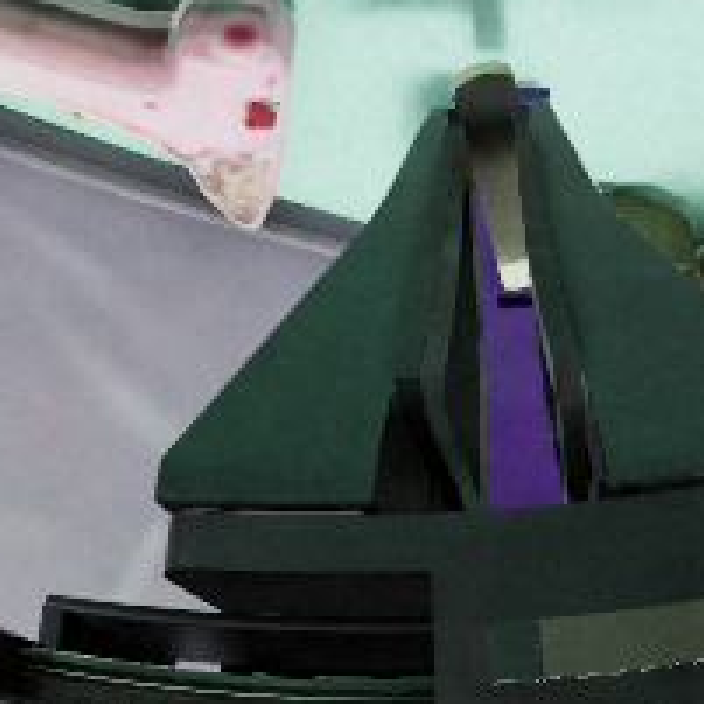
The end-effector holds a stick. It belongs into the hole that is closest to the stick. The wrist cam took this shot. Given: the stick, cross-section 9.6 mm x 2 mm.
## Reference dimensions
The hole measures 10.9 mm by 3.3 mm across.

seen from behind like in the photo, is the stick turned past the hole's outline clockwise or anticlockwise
anticlockwise

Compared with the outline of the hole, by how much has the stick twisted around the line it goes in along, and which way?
Anticlockwise, 13°.

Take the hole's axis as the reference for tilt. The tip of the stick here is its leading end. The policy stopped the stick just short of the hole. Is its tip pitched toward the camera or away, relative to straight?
Its tip is pitched away from the camera.

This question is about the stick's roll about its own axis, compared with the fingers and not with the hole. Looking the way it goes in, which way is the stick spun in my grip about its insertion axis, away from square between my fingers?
Counterclockwise

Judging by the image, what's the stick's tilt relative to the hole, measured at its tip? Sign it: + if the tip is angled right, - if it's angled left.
7°

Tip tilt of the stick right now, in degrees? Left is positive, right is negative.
-7°
